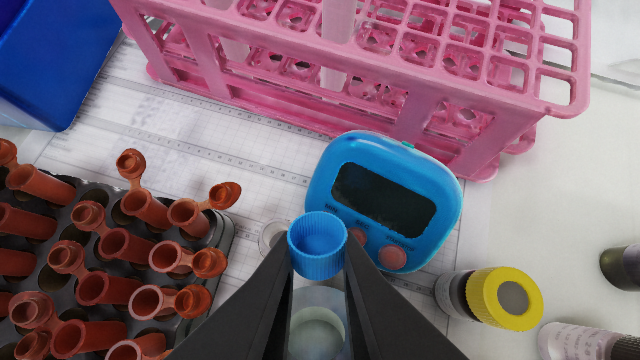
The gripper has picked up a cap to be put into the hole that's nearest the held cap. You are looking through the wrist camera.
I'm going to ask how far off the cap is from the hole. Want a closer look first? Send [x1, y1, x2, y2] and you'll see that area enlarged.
[240, 170, 430, 360]
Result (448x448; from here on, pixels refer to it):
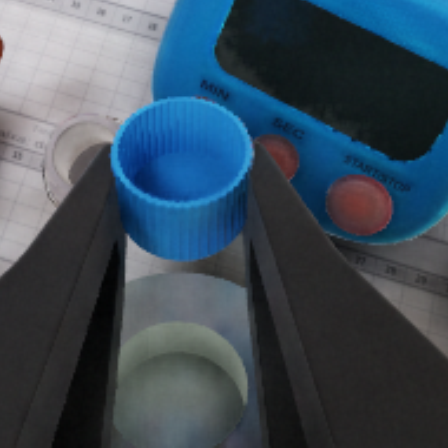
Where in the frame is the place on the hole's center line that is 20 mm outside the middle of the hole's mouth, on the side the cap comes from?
(174, 301)
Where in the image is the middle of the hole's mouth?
(176, 383)
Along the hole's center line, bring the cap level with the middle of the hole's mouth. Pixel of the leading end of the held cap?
(185, 326)
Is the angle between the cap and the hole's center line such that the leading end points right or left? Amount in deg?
1 degree right
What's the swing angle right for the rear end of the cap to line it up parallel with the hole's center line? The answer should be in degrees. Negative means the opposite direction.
1
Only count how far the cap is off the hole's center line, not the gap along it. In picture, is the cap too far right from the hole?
Yes
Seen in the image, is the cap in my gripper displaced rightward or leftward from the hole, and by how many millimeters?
Rightward, 1.8 mm
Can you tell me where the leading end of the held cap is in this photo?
(183, 204)
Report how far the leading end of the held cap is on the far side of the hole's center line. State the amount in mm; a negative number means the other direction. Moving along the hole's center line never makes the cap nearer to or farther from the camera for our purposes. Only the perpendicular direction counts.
10.9
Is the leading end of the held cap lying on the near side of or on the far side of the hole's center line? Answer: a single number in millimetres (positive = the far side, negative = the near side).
10.9
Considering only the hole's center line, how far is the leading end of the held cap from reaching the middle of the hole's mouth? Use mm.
29.3 mm
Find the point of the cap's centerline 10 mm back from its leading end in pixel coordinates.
(182, 165)
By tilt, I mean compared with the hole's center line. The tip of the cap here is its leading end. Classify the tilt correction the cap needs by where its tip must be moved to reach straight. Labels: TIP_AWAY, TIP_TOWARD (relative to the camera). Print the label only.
TIP_TOWARD
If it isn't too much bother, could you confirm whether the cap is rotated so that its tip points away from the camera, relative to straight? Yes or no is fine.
Yes
